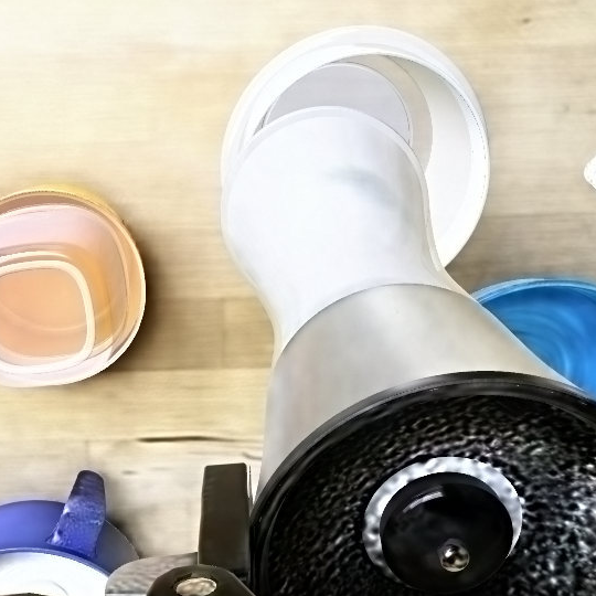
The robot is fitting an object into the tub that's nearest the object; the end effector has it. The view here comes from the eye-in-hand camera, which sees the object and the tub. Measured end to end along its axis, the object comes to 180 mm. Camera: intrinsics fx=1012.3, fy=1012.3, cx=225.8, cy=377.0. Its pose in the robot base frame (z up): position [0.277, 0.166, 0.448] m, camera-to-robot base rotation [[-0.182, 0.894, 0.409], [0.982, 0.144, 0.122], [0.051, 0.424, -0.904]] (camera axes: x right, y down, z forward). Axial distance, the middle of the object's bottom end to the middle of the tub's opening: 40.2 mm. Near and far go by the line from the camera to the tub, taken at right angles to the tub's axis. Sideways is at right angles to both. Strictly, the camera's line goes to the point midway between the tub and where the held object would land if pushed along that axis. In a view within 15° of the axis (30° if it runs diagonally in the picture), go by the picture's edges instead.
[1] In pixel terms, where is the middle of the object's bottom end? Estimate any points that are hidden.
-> (323, 210)

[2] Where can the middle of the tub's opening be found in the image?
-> (365, 183)

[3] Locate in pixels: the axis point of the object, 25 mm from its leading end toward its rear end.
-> (333, 236)

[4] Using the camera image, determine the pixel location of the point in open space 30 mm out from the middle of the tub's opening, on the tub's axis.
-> (382, 207)

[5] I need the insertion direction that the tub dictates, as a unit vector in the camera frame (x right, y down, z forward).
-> [-0.05, -0.42, 0.90]

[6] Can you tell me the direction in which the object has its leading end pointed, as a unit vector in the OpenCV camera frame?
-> [-0.02, -0.43, 0.90]

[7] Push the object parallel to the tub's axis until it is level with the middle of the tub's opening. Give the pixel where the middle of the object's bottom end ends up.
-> (307, 177)

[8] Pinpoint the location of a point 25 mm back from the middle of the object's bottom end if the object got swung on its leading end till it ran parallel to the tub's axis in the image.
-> (335, 235)

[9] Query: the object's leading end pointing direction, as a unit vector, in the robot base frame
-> [-0.02, 0.03, -1.00]

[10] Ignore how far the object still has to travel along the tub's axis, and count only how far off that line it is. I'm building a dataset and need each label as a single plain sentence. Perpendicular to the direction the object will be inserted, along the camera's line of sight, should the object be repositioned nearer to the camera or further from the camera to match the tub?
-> It should be repositioned further from the camera.

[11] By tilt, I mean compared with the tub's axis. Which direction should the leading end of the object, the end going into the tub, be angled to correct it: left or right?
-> left

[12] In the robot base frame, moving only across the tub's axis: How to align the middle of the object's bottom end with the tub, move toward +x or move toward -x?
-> -x

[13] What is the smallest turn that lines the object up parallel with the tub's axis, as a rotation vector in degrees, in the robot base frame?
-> [-2, -1, 0]
